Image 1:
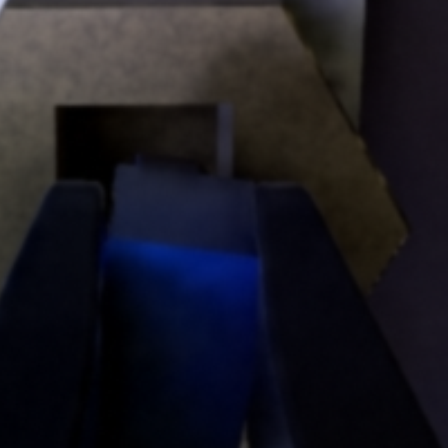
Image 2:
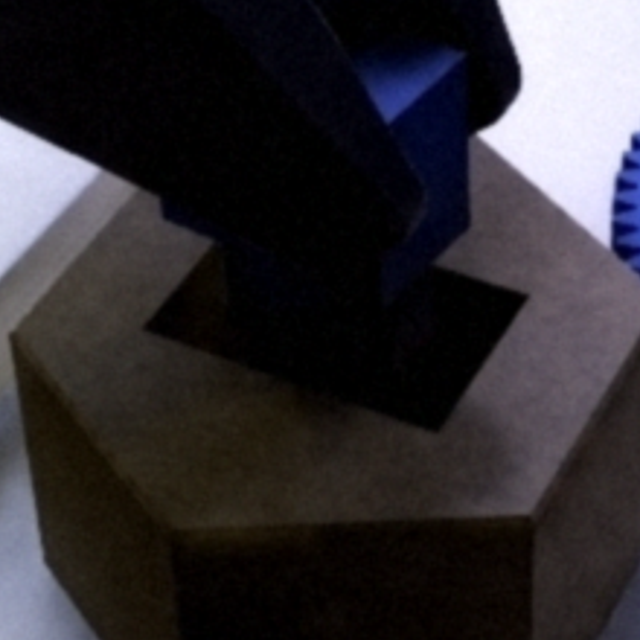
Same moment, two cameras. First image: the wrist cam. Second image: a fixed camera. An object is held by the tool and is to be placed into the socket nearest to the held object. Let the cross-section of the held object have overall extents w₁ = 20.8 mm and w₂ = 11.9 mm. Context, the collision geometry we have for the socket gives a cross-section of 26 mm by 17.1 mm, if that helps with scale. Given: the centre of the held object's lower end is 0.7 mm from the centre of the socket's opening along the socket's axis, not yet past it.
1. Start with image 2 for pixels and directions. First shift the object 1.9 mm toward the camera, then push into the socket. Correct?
Not yet. That move goes the wrong way. Swing the object's tail end 2° toward the camera, pivoting on its leading end. Turn it 8° counterclockwise, as seen from its tail end. Shift the object 1.9 mm away from the camera. Then push it straight in.
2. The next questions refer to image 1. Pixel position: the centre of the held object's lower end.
(166, 235)
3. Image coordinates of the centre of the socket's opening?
(144, 232)
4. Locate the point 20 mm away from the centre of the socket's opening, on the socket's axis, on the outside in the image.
(149, 324)
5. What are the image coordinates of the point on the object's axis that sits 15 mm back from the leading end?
(169, 307)
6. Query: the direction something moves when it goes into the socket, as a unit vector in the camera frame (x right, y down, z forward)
[0.01, -0.20, 0.98]
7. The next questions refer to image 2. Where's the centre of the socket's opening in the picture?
(335, 312)
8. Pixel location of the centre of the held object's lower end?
(321, 322)
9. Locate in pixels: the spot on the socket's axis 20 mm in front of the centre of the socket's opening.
(326, 115)
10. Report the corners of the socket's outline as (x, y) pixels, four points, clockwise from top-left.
(244, 205), (530, 295), (437, 433), (141, 329)
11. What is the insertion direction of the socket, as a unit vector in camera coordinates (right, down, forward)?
[0.09, 0.80, 0.60]
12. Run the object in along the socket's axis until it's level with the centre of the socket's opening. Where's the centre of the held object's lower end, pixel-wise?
(321, 329)
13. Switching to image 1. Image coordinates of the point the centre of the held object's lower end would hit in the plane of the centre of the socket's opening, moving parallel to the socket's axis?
(166, 233)
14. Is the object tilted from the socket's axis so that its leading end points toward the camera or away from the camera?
Toward
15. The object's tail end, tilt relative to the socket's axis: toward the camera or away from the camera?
Away
